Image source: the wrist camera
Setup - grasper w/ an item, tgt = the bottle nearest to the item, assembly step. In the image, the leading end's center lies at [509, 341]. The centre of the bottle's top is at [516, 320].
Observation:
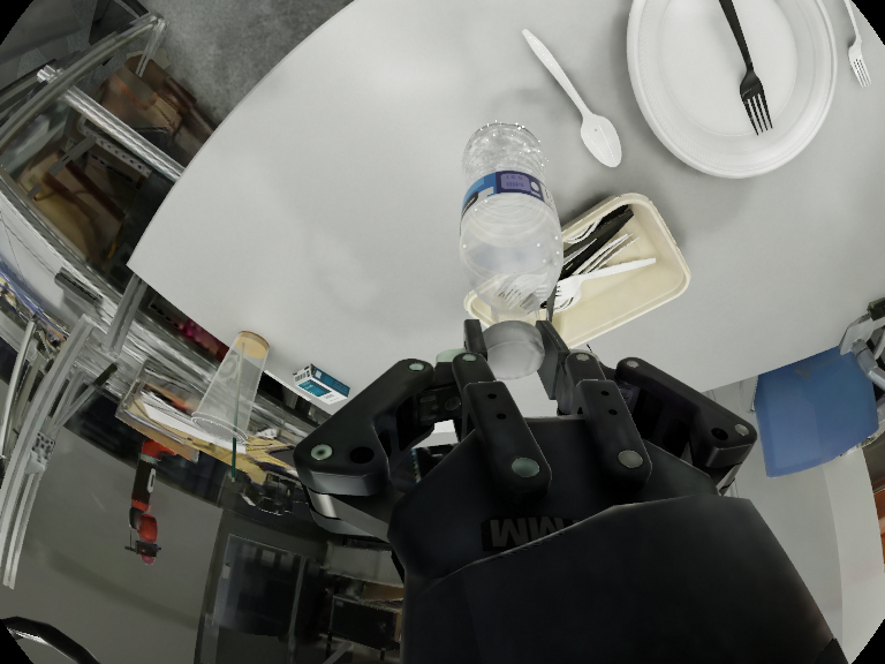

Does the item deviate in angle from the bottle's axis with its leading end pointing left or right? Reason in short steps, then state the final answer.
Leading end at [509, 341]
10 mm back along its center line: [511, 358]
If it were straight, that would be at [509, 359]
The difference has a component of 2.2 px right
At about 2.27 px/mm, that's 2.2 / 2.27 = 1.0 mm
Its back end leans asin(1.0 / 10) = 6° that way, so its leading end points left
So: Left
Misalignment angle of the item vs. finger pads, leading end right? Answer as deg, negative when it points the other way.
0
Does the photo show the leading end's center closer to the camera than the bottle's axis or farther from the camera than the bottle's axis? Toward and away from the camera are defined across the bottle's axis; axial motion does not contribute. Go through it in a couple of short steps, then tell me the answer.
Leading end at [509, 341], bottle at [516, 320]
Gap along the axis ≈ 14.6 mm
Pushed straight on, it lands at [508, 316]
Its miss has a component of 3.8 px closer to the camera
Scale that way ≈ 1.34 px/mm
Offset = 3.8 / 1.34 = 2.8 mm
So: Closer
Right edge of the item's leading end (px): [541, 337]
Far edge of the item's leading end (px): [510, 360]
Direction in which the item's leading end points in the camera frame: [0.00, -0.76, 0.65]
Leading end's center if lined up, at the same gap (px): [517, 344]
